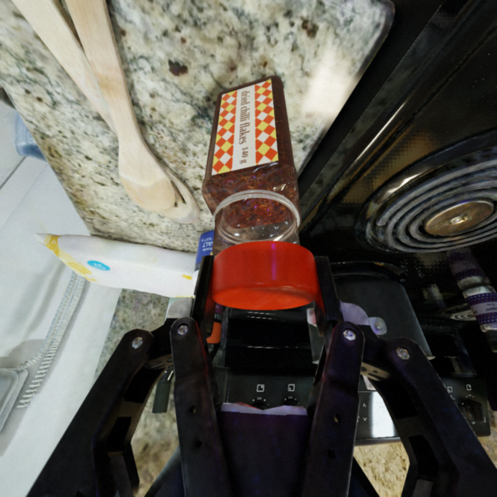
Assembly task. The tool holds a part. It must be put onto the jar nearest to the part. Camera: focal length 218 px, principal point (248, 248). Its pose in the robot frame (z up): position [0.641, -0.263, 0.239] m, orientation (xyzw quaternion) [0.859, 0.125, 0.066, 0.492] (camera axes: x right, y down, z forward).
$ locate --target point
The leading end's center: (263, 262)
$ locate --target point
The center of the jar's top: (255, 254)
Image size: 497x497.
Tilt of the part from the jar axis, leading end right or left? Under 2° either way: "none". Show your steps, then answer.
Leading end at (263, 262)
20 mm back along its center line: (263, 297)
If it were straight, that would be at (264, 296)
The difference has a component of 0.3 px left
At about 1.88 px/mm, that's 0.3 / 1.88 = 0.2 mm
Its back end leans asin(0.2 / 20) = 1° that way, so its leading end points right
Answer: none
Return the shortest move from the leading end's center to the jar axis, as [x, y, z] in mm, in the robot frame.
[-4.6, 1.0, 0.0]
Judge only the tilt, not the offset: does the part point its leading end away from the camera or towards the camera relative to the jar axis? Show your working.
If it were straight, the part would be seen about 63° from end-on
It's seen about 67° from end-on
Its back end leans 67 - 63 = 4° away from the camera, so its leading end points towards the camera
Answer: Towards
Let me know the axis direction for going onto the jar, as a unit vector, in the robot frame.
[0.00, 0.00, -1.00]
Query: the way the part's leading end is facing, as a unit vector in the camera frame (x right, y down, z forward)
[0.01, -0.90, 0.44]
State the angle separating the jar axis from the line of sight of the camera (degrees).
61°
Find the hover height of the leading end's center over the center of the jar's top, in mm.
4.4 mm
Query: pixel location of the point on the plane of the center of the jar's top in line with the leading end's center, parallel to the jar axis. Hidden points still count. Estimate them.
(262, 256)
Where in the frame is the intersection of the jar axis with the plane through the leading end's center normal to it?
(256, 260)
